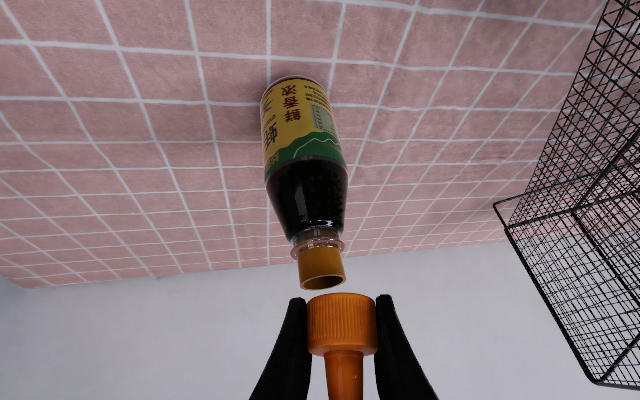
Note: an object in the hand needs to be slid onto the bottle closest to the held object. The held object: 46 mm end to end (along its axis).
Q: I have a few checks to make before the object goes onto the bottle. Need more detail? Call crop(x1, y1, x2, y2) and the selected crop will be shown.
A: crop(240, 180, 460, 400)
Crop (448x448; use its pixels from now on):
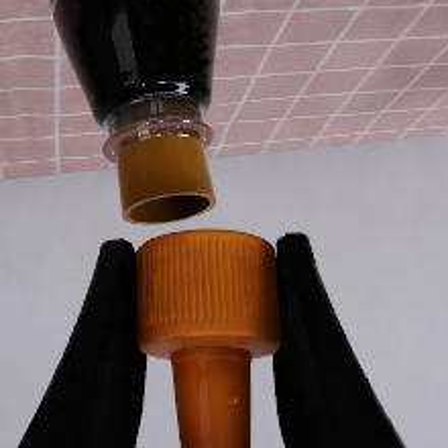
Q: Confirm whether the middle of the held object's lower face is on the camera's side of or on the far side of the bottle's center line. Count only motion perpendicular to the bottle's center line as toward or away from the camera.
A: camera's side
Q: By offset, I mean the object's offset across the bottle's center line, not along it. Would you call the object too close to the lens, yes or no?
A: Yes
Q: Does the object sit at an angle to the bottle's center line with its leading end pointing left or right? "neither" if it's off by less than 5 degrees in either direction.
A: right
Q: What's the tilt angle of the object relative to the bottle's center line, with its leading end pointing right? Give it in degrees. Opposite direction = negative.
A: 8
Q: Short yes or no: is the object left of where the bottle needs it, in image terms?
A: No
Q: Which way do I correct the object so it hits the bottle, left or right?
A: left
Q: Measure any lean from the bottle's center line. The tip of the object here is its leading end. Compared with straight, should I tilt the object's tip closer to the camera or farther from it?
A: Closer to the camera.
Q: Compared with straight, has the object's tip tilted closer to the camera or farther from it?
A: Farther from the camera.
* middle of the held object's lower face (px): (205, 253)
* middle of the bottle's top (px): (169, 209)
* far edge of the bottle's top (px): (172, 222)
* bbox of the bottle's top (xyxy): [122, 192, 216, 225]
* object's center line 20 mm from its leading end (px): (209, 352)
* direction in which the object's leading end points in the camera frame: [0.00, -0.79, 0.61]
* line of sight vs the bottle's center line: 73 degrees
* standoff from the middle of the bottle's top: 16.1 mm
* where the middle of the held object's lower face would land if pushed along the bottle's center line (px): (192, 184)
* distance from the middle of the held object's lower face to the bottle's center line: 17.7 mm
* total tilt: 10 degrees
